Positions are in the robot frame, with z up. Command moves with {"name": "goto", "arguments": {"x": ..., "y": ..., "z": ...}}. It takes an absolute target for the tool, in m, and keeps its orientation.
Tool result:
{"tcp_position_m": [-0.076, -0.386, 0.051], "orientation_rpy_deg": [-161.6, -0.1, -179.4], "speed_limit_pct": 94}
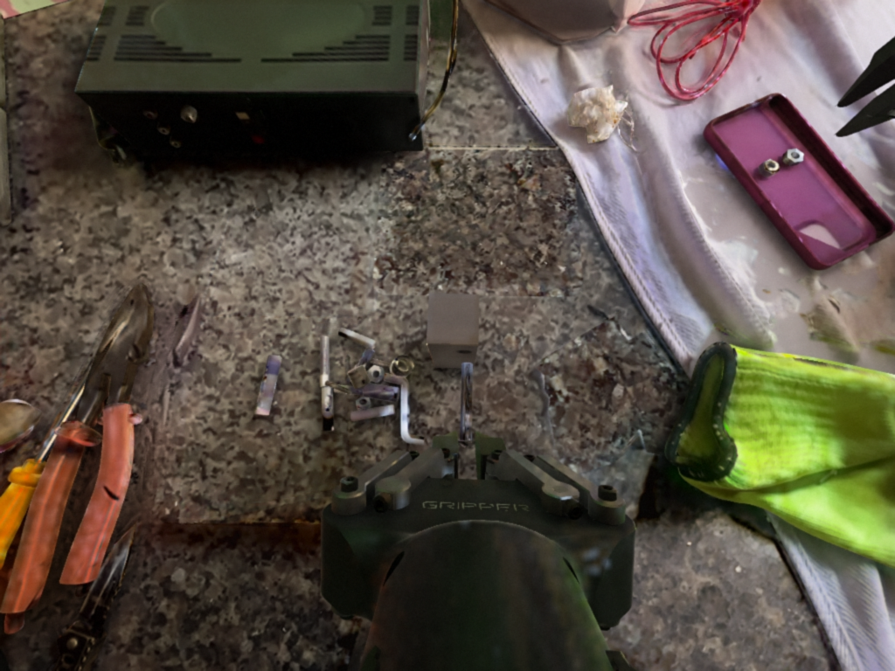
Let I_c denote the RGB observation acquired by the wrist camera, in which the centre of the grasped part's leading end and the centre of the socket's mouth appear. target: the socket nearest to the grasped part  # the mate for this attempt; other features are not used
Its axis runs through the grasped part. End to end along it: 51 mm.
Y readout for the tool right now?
-0.386 m
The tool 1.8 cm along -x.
{"name": "goto", "arguments": {"x": -0.094, "y": -0.386, "z": 0.051}}
